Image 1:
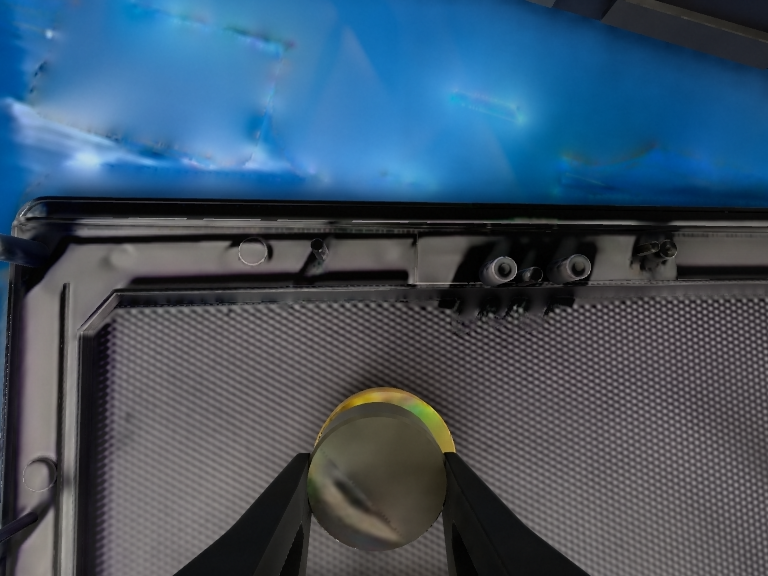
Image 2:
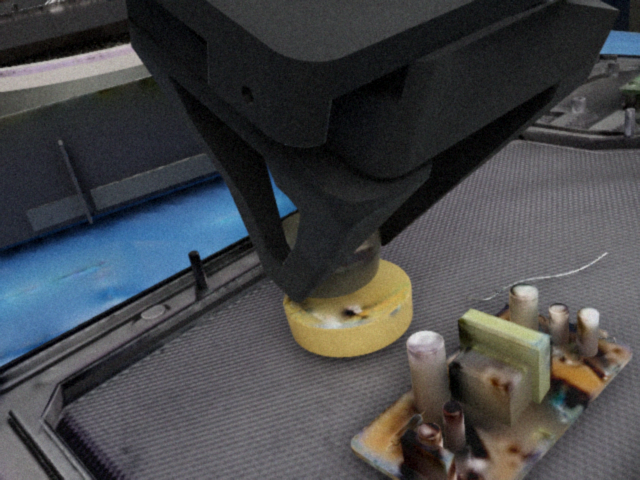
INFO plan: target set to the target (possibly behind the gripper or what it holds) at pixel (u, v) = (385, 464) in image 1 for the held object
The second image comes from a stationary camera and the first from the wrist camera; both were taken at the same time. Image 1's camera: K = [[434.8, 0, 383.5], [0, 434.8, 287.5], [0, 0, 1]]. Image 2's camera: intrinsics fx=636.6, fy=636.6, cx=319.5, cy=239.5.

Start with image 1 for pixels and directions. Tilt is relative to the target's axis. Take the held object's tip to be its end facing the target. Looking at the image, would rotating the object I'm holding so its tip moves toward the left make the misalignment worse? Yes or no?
No
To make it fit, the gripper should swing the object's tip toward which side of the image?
Left
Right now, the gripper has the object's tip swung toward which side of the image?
Right
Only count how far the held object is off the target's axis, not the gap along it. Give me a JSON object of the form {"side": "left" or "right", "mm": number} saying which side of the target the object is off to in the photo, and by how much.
{"side": "left", "mm": 2}
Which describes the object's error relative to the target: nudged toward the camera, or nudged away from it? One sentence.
It's nudged toward the camera.
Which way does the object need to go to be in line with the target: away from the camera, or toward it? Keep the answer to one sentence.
It needs to go away from the camera.
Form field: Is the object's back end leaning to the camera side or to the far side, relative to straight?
The back end leans 9° to the far side.
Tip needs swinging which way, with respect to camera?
Away from the camera.
